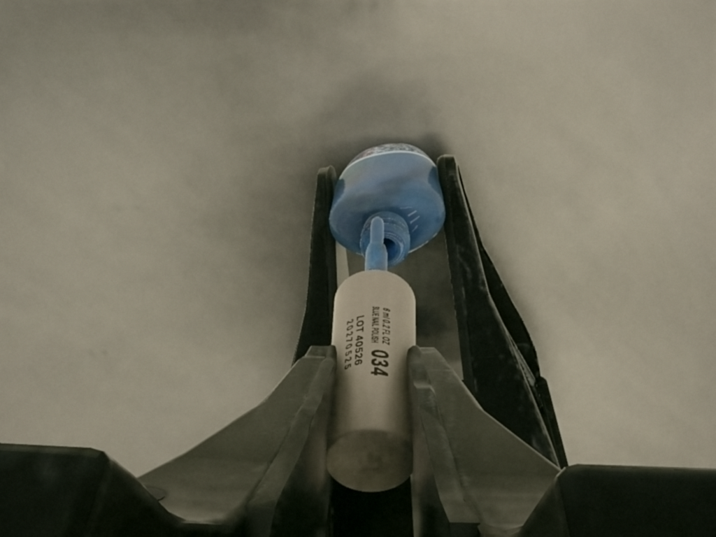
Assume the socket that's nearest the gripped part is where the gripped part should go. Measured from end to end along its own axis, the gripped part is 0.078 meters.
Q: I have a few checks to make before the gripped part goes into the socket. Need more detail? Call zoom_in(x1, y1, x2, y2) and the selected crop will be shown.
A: zoom_in(310, 120, 510, 320)
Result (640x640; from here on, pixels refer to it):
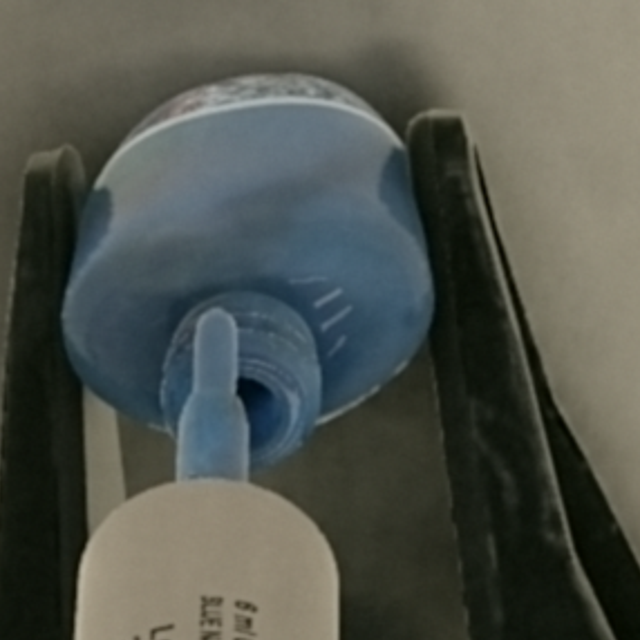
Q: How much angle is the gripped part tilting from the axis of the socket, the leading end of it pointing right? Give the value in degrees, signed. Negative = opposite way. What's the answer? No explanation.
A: -1
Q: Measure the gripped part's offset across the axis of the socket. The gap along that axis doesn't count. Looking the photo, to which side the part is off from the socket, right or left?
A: Left
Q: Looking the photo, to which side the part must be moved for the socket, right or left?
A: Right
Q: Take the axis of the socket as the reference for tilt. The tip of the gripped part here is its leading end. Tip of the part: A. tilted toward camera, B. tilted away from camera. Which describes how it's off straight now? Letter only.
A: A
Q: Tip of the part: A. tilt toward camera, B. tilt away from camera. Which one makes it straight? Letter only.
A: B
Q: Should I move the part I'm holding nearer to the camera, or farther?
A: I should move it farther.
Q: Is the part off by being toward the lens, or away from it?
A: Toward the lens, 9.8 mm.
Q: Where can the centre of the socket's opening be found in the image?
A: (239, 414)
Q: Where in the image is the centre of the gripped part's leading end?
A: (216, 316)
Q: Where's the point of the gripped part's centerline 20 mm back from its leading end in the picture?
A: (212, 462)
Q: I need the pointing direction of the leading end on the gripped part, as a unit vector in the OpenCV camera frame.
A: [0.04, -0.56, 0.83]
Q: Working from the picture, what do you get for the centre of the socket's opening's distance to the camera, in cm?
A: 19.9 cm
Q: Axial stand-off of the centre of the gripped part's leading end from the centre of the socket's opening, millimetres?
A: 3.3 mm
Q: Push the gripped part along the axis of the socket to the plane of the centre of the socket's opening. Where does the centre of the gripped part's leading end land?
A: (218, 298)
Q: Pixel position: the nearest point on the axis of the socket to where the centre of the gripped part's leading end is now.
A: (238, 433)
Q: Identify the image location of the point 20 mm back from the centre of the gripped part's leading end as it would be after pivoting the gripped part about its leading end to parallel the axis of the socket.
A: (208, 436)
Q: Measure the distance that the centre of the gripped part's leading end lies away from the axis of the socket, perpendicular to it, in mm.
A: 10.1
